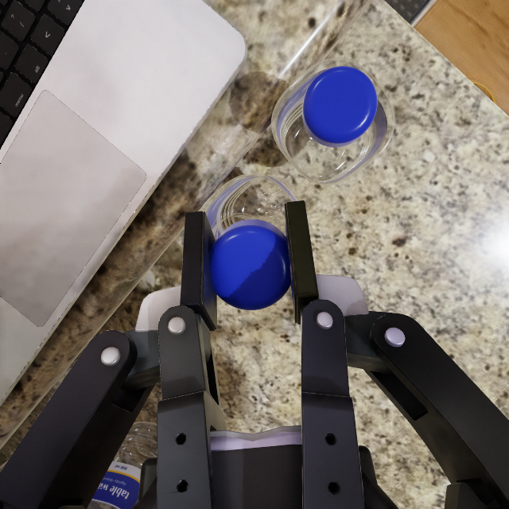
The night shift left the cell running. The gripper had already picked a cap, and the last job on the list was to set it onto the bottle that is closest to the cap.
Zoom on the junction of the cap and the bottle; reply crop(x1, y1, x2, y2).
crop(160, 150, 350, 340)
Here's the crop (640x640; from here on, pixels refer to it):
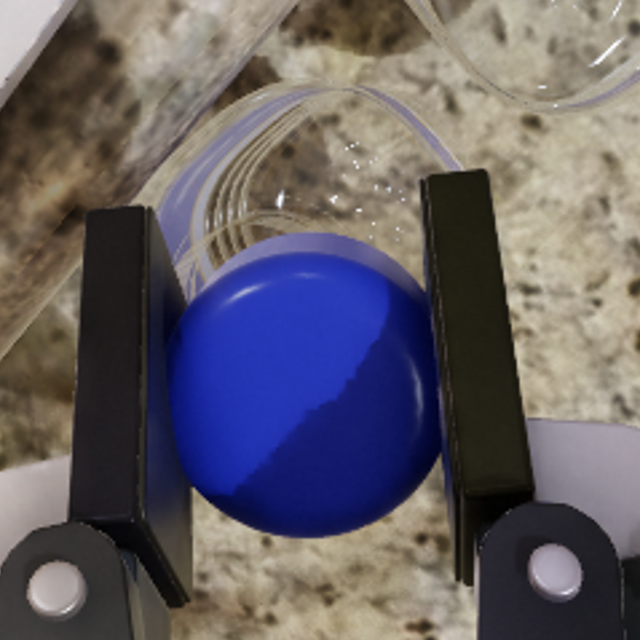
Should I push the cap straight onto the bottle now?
Not yet. Swing the cap's rear end 6 degrees to the left, pivoting on its leading end. Move the cap 13 mm to the left. Then push it straight on.
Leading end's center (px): [312, 365]
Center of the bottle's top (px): [250, 313]
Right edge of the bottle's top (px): [340, 316]
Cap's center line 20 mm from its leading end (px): [302, 407]
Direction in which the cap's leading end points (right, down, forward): [0.05, -0.20, 0.98]
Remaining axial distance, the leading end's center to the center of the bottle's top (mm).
Hard to tell when looking along the axis: about 21 to 40 mm. A side view would settle it.
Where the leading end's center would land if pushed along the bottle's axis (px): [345, 319]
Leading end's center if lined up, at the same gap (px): [199, 357]
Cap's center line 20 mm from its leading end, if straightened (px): [283, 406]
